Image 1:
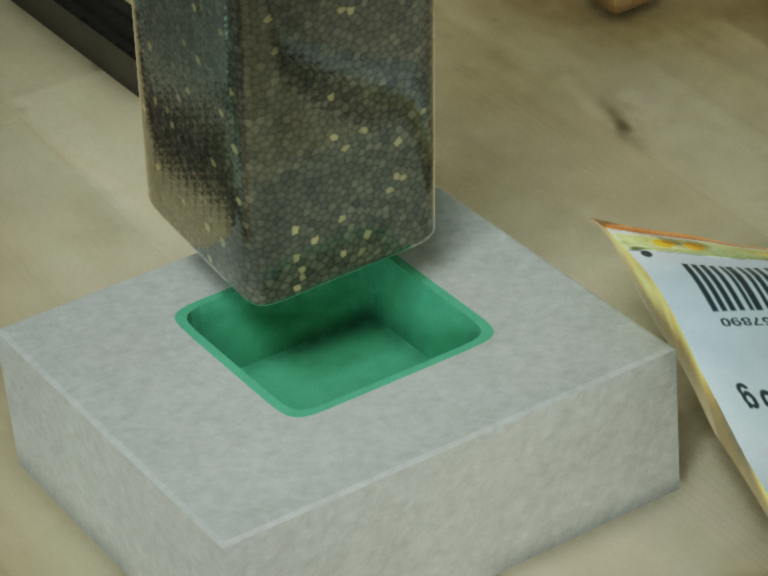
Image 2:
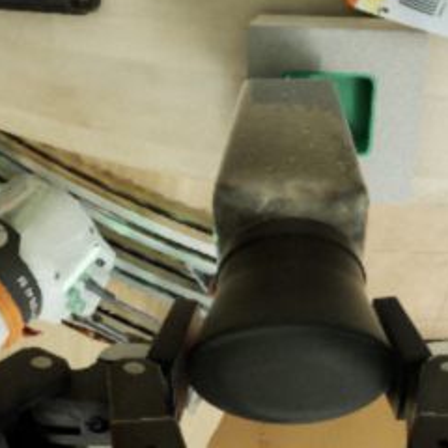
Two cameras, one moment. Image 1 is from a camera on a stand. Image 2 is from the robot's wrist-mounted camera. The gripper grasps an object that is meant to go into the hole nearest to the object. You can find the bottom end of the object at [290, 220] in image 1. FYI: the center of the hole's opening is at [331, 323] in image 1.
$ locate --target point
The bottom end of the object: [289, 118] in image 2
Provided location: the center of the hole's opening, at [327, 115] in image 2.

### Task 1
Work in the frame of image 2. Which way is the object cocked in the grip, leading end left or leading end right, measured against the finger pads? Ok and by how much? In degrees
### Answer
right, 1°
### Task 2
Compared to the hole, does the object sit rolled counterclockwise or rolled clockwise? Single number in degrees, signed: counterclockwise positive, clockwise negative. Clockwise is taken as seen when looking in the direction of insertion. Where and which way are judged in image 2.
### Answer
0
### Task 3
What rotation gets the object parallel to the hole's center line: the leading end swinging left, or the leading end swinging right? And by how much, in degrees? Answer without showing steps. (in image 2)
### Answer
right, 8°
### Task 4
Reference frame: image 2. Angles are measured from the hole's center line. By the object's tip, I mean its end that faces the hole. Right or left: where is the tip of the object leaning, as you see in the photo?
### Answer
left
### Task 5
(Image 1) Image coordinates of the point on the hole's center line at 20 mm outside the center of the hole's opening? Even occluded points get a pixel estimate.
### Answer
[324, 250]
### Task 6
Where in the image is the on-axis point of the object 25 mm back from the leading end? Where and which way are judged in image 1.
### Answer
[286, 133]
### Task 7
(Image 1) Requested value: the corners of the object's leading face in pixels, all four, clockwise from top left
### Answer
[142, 201], [322, 131], [441, 239], [256, 316]
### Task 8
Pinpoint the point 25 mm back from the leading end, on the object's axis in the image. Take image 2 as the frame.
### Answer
[289, 137]
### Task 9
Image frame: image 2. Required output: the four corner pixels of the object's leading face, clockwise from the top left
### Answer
[243, 77], [335, 78], [331, 156], [245, 155]
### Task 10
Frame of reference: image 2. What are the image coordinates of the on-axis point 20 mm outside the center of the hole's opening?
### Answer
[325, 128]
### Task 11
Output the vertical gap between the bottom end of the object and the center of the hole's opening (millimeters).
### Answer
16.8 mm
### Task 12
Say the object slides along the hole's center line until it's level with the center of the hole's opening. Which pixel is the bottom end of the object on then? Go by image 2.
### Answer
[292, 108]
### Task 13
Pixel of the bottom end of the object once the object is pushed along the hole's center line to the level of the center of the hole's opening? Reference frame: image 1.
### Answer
[297, 281]
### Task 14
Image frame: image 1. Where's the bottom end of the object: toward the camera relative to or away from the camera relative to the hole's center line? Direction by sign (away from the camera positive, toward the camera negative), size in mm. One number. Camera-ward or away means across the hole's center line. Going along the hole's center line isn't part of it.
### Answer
20.6
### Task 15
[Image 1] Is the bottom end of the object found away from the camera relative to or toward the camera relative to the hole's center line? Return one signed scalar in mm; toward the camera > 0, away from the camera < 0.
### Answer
-20.6
